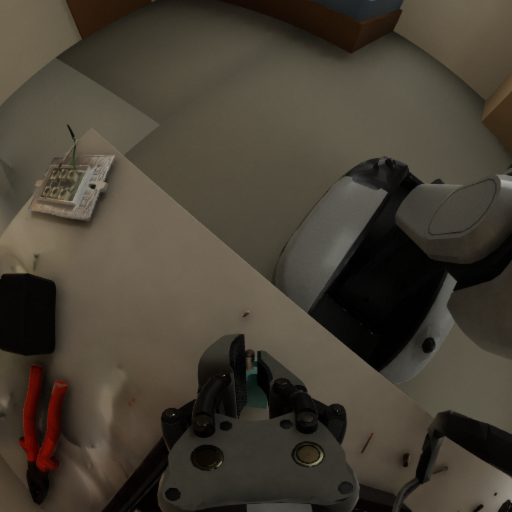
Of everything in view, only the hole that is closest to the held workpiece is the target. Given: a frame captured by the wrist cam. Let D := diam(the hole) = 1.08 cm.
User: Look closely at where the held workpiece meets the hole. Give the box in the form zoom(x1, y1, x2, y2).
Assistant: zoom(210, 330, 310, 430)
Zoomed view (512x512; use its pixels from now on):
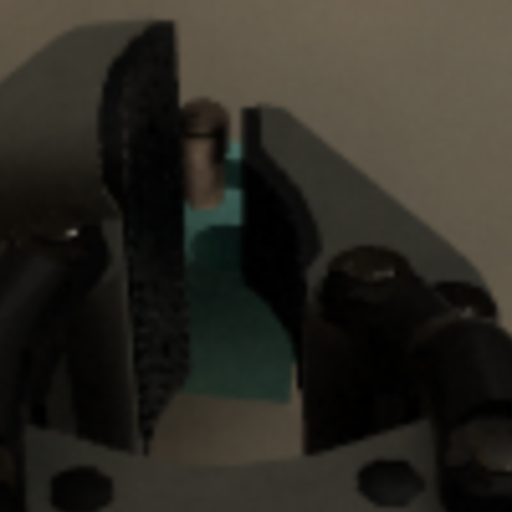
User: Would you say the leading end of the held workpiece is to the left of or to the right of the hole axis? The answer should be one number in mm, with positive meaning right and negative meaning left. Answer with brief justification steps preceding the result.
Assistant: Leading end at (204, 201), hole at (227, 247)
Gap along the axis ≈ 9.1 mm
Pushed straight in, it lands at (201, 247)
Its miss has a component of 25.5 px left
Scale that way ≈ 6.9 px/mm
Offset = 25.5 / 6.9 = 3.7 mm
Final answer: -3.7
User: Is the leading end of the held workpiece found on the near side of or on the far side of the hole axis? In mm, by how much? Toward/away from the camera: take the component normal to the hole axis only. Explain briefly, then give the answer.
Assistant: Leading end at (204, 201), hole at (227, 247)
Gap along the axis ≈ 9.1 mm
Pushed straight in, it lands at (201, 247)
Its miss has a component of 1.8 px to the near side
Scale that way ≈ 4.37 px/mm
Offset = 1.8 / 4.37 = 0.4 mm
Final answer: near side, 0.4 mm
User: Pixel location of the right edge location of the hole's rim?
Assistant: (264, 249)
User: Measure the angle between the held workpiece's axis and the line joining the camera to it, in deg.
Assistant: 51°
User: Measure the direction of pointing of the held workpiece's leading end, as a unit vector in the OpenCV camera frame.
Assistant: [0.01, 0.97, 0.25]
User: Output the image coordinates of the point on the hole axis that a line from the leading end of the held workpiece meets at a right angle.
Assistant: (230, 200)
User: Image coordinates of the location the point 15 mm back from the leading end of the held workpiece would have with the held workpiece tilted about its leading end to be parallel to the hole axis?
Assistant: (208, 117)
